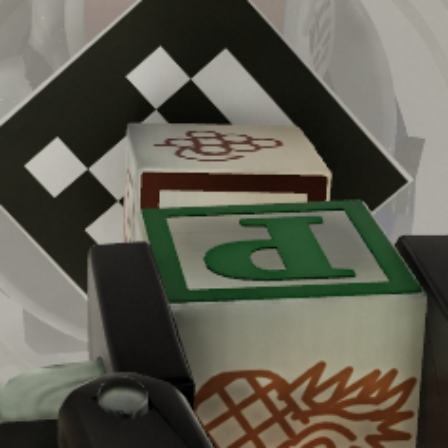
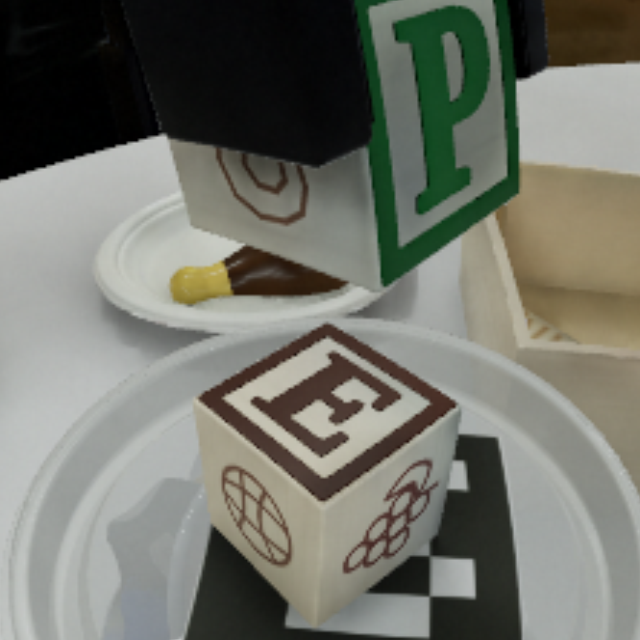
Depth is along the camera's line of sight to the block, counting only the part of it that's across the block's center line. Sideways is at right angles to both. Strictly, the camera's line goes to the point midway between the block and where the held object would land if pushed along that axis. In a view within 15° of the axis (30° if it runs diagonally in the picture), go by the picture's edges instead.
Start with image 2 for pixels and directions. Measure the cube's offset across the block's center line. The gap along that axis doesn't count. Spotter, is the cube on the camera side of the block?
Yes
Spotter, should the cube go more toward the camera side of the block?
No
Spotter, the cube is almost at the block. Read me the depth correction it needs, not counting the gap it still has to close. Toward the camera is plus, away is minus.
-2.2 mm
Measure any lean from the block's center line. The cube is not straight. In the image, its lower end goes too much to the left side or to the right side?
right
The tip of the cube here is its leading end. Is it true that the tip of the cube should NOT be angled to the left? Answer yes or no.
no
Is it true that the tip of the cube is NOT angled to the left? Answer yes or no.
yes
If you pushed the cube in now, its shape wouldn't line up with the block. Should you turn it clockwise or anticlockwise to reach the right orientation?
Turn it clockwise.
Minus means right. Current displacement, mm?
-4.5 mm
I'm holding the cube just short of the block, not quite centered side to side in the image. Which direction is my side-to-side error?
Rightward.
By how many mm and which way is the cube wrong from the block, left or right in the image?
4.5 mm right
